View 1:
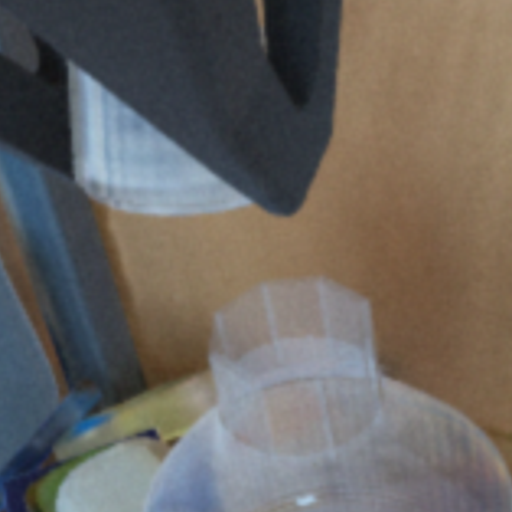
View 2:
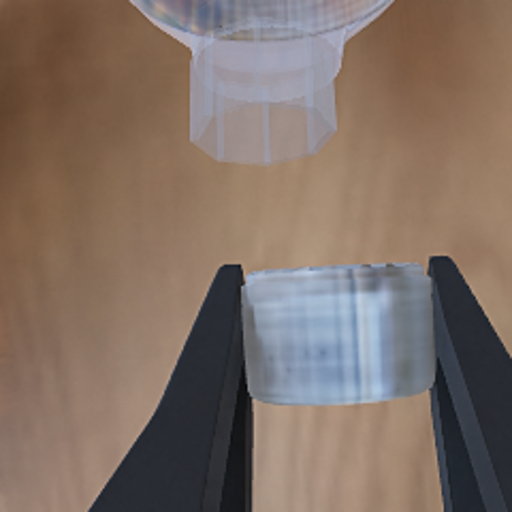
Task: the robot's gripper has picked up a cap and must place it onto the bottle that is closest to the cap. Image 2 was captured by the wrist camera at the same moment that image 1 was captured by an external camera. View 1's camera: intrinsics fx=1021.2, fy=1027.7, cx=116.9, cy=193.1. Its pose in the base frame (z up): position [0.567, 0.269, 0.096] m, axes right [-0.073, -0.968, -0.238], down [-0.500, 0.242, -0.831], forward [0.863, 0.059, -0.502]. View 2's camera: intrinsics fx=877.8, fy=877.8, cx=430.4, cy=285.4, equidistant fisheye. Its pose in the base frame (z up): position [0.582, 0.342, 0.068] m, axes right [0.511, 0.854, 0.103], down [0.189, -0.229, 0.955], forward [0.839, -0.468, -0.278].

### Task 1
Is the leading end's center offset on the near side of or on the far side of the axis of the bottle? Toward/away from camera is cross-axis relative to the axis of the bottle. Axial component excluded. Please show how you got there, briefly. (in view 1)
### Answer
View 1: leading end at (185, 183), bottle at (289, 327)
View 2: leading end at (334, 267), bottle at (262, 135)
Let g be the gap along the axis, d the offset away from view 1's camera, and s the offset to the right in view 1
s ≈ -9.5 mm
In view 1 it looks 20.9 mm out along the axis: 0.77 g + 0.64 d + 0.03 s = 20.9
In view 2 it looks 10.1 mm across the axis (right is positive): 0.61 d - 0.8 s = 10.1
Solving: g = 24.1 mm, d = 4.1 mm
Answer: far side

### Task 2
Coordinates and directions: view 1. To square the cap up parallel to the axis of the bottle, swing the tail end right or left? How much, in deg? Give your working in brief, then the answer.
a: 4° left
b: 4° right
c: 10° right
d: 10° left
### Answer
Leading end at (185, 183)
10 mm back along its center line: (182, 110)
If it were straight, that would be at (169, 118)
The difference has a component of 13.4 px right
At about 7.74 px/mm, that's 13.4 / 7.74 = 1.7 mm
Its tail end leans asin(1.7 / 10) = 10° that way, so its leading end points left
Answer: d

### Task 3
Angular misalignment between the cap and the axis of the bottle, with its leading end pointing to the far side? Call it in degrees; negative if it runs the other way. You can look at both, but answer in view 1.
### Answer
-13
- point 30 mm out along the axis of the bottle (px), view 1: (252, 144)
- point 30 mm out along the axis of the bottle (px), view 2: (270, 313)
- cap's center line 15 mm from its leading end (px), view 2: (340, 366)
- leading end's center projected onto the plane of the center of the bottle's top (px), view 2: (325, 126)
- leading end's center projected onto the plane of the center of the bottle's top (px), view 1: (219, 322)

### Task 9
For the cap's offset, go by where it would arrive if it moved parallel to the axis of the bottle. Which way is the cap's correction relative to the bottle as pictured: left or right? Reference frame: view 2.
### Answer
Left

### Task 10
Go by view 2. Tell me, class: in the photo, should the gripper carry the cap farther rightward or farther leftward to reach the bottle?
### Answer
It should carry it farther leftward.
